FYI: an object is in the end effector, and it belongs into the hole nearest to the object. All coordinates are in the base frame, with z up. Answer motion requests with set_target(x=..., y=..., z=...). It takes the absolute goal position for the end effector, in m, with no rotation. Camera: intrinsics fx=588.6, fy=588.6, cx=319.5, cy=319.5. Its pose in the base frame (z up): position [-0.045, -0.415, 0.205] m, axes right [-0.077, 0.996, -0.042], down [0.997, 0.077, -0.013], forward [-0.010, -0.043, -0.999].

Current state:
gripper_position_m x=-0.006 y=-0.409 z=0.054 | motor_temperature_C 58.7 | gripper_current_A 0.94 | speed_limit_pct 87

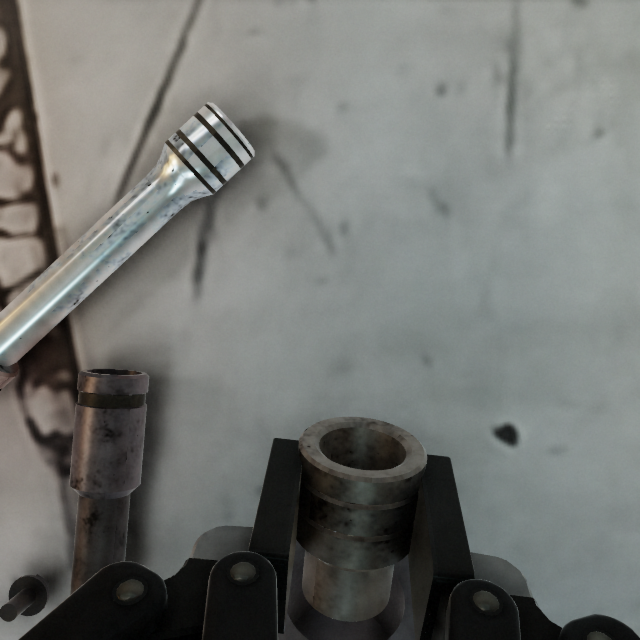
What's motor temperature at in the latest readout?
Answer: 58.7 C

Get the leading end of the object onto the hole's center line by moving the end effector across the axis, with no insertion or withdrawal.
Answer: set_target(x=-0.006, y=-0.409, z=0.054)
